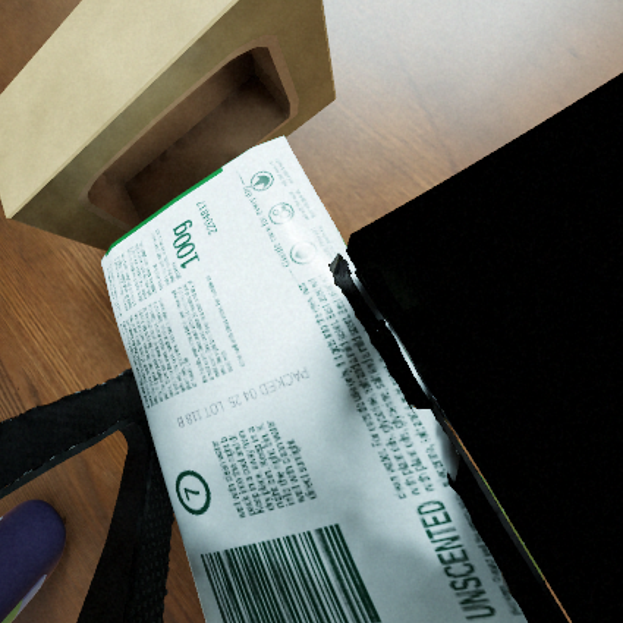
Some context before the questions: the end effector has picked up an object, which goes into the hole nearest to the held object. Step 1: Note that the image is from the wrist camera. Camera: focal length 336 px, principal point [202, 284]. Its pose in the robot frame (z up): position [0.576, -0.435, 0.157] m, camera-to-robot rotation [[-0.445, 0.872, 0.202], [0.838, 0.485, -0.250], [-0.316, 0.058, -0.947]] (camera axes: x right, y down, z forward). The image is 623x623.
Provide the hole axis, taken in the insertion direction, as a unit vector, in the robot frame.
[-0.47, -0.85, -0.25]
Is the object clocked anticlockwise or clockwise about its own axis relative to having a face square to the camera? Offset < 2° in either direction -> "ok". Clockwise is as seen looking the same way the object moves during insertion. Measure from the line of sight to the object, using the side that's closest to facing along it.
anticlockwise
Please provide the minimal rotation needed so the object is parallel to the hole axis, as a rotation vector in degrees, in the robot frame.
[-2, 0, 4]
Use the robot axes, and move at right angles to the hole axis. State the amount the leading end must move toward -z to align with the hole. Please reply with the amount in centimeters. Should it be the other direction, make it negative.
-0.03
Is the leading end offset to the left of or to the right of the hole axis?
left
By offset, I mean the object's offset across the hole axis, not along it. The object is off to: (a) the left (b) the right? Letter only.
a
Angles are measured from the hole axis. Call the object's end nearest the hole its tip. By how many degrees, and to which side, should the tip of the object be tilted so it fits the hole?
5° to the left
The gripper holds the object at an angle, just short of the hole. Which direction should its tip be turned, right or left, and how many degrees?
Left, 5 degrees
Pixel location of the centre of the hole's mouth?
[189, 154]
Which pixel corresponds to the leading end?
[199, 216]
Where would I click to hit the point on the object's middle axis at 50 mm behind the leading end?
[281, 403]
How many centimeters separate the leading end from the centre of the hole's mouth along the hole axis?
1.81 cm
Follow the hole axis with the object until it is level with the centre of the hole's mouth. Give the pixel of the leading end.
[172, 168]
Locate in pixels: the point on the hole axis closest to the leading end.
[217, 202]
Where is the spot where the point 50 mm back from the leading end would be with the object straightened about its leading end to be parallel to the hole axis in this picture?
[298, 395]
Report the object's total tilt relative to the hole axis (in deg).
5°
